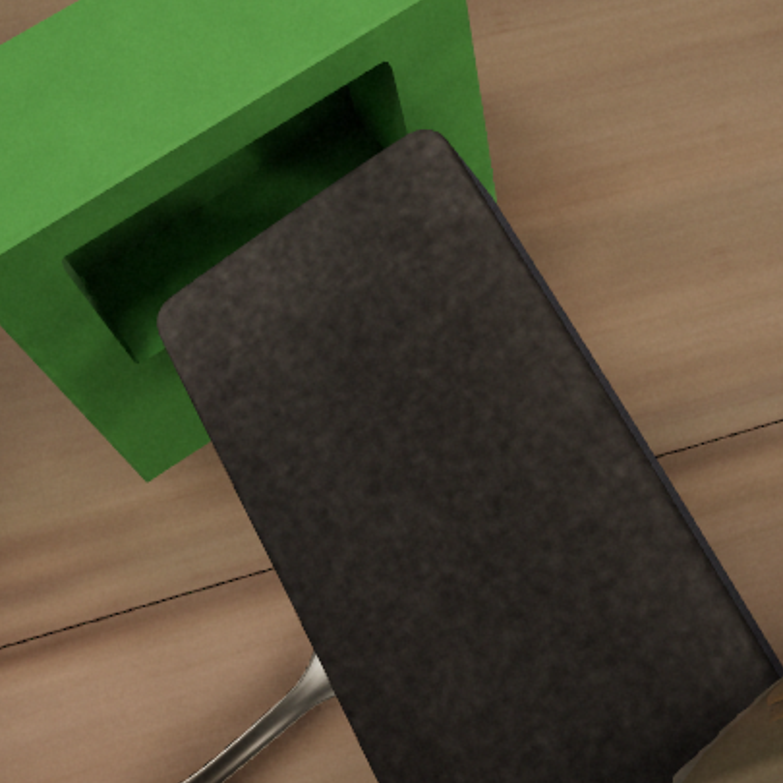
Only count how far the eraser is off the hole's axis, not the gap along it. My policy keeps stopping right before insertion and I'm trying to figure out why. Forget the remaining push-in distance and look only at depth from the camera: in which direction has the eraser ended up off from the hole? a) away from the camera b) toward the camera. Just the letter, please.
a
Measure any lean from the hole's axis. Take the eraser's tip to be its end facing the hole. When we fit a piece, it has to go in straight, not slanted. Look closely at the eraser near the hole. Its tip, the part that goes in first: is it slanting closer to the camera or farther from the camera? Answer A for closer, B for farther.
A
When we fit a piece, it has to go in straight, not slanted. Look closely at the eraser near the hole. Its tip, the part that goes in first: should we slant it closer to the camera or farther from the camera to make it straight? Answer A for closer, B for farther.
B
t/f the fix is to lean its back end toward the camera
true
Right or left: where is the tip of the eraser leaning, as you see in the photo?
right
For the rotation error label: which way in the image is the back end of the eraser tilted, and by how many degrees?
Left, 8°
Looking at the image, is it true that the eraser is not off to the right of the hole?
No
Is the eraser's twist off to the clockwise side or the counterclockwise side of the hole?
counterclockwise
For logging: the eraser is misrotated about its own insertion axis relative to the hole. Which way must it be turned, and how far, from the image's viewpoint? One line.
clockwise 16 degrees
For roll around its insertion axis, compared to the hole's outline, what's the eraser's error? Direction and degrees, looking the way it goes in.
Counterclockwise 16°
